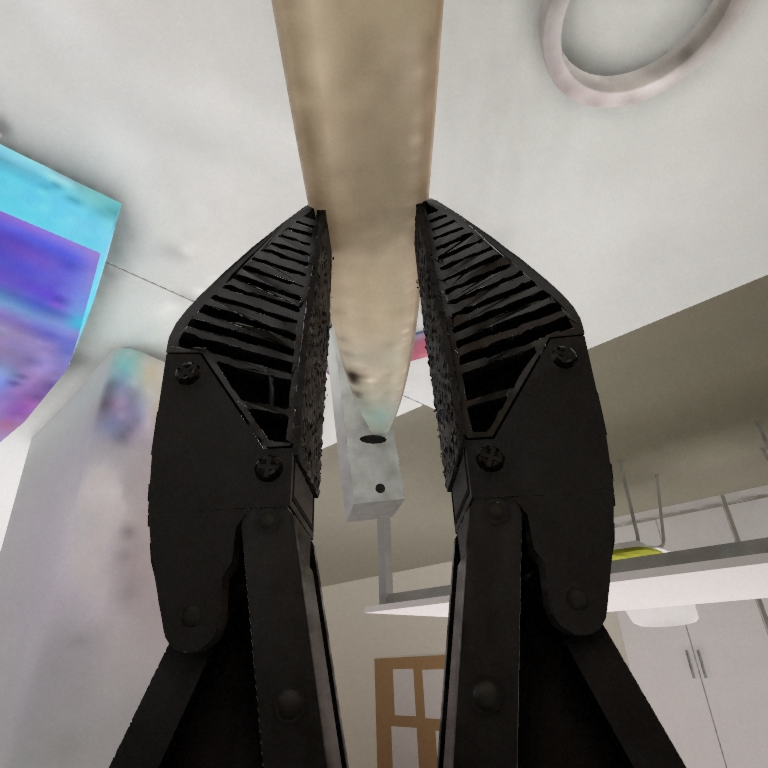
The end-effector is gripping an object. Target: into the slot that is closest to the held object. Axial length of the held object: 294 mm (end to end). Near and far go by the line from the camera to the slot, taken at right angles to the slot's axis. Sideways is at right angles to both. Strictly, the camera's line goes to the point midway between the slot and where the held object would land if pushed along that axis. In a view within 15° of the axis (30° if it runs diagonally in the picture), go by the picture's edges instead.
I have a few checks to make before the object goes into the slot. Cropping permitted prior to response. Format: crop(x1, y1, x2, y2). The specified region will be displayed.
crop(350, 370, 450, 470)
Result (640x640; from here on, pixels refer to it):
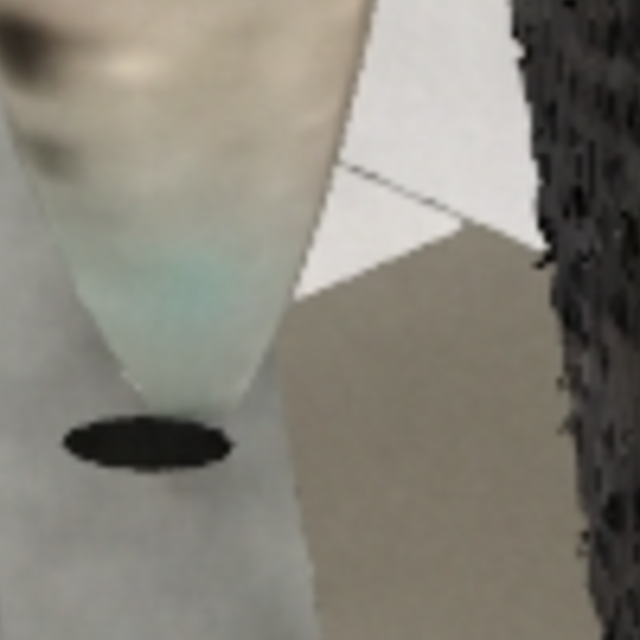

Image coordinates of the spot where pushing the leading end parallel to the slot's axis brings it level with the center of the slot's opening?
x=190, y=423

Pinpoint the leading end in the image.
x=195, y=411

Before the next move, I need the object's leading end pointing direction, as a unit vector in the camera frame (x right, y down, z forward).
[0.01, 0.48, 0.88]

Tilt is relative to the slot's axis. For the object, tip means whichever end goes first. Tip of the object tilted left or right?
Right

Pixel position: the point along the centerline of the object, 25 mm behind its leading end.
x=188, y=267

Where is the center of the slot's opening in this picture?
x=148, y=443

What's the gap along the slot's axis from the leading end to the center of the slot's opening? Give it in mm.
2.4 mm

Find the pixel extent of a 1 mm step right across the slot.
13.3

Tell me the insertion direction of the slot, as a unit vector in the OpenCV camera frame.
[-0.17, 0.47, 0.87]

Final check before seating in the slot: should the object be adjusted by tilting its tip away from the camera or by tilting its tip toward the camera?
It should be adjusted by tilting its tip 4° toward the camera.

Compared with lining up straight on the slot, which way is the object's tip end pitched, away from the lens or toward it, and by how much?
Away from the lens, 4°

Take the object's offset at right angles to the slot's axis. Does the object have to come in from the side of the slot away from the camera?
Yes

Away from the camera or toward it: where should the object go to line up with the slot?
Toward it
